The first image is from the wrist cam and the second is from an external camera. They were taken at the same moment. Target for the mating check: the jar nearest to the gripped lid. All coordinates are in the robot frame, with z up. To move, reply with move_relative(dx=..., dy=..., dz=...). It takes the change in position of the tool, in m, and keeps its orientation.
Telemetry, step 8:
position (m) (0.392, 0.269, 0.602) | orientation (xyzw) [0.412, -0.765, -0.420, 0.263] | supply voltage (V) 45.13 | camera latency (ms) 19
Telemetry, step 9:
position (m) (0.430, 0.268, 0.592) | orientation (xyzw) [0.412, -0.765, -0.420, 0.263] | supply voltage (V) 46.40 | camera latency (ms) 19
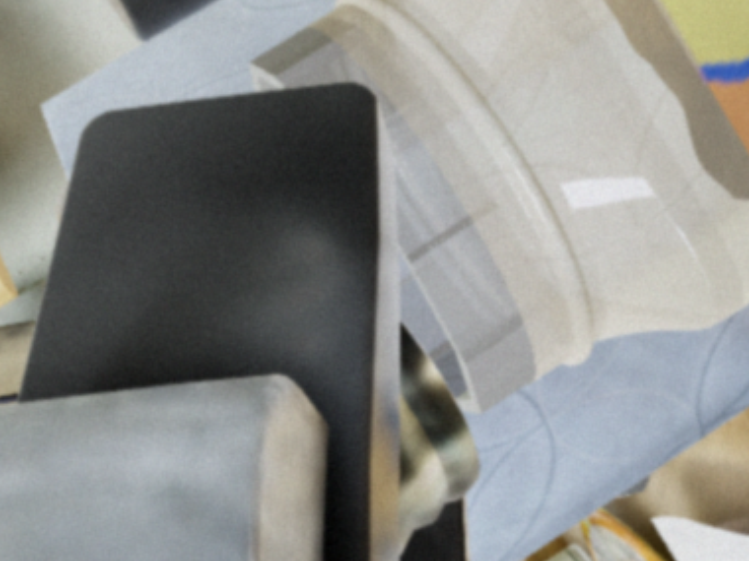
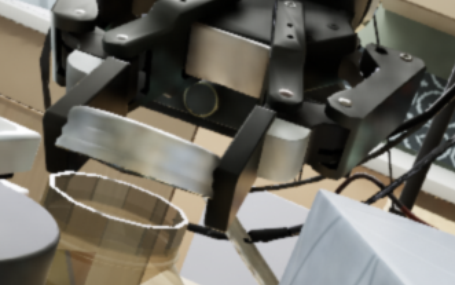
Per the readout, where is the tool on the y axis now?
0.268

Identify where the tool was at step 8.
(0.392, 0.269, 0.602)

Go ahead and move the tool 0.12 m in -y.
move_relative(dx=0.000, dy=-0.120, dz=0.000)

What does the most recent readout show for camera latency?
19 ms
